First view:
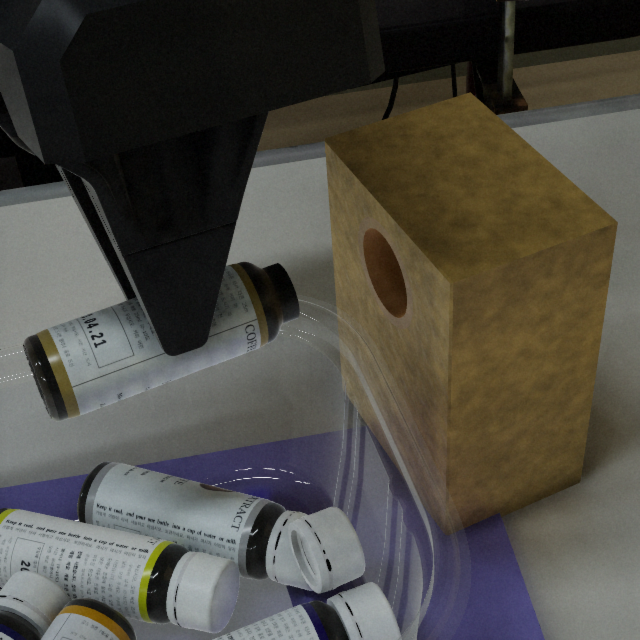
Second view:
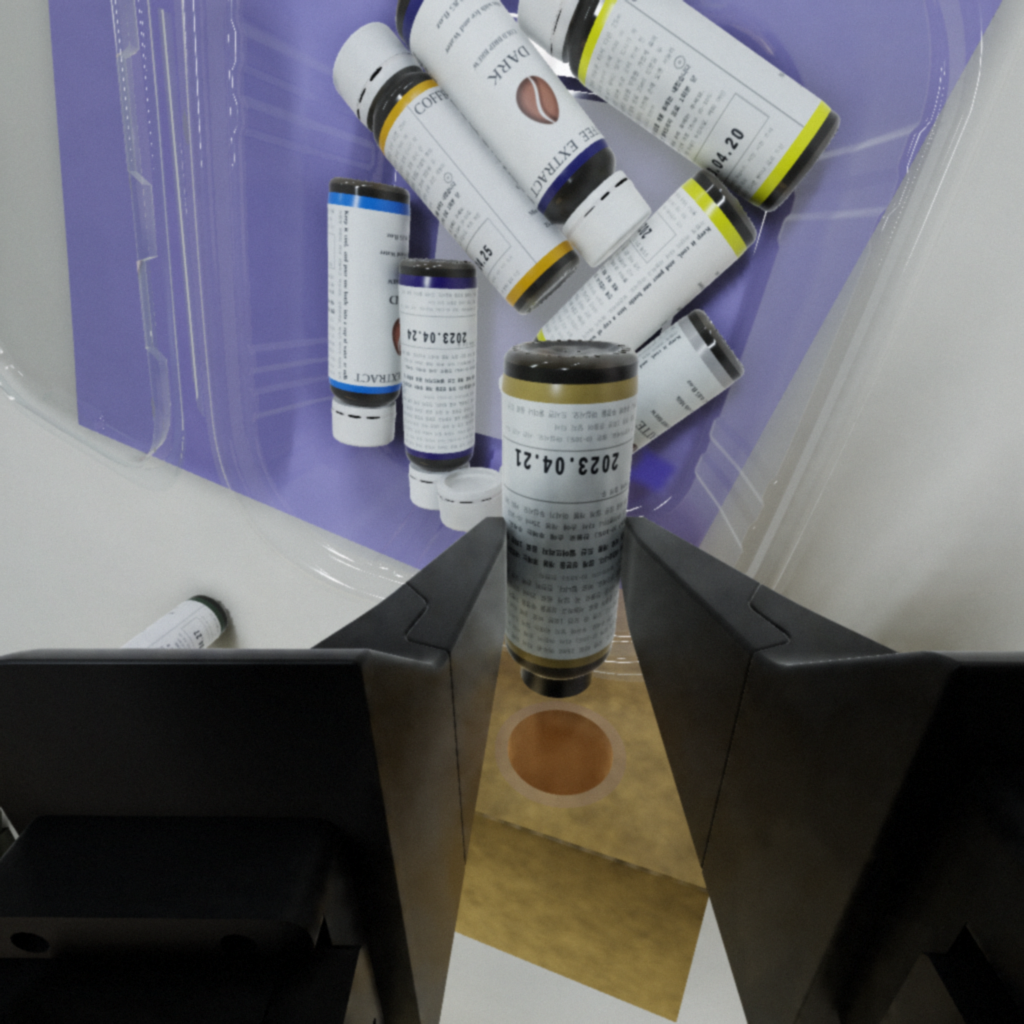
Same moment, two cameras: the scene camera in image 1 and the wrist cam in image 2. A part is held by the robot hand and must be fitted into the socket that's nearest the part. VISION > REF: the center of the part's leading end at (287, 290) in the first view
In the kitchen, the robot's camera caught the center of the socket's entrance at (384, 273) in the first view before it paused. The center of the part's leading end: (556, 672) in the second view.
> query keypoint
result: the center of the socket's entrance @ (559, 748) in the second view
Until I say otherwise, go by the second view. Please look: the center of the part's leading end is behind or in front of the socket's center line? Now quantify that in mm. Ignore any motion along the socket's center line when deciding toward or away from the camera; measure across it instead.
in front, 6.3 mm

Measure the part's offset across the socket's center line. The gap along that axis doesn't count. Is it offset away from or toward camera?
Toward

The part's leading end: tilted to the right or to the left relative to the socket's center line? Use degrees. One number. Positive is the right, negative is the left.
1

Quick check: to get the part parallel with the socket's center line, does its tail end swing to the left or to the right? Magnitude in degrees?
right, 1°

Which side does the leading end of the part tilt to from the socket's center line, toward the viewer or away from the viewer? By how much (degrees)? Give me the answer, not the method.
0°

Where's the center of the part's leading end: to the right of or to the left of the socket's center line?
left

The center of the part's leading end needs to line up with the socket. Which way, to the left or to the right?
right
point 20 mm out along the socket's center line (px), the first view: (320, 296)
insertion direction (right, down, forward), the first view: [0.90, -0.33, 0.27]
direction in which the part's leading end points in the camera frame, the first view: [0.90, -0.34, 0.28]
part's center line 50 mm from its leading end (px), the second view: (566, 458)
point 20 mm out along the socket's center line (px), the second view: (564, 687)
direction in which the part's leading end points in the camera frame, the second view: [0.00, 0.91, 0.42]
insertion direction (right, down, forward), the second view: [-0.01, 0.91, 0.42]
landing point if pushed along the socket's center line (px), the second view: (551, 768)
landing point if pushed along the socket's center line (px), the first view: (384, 256)
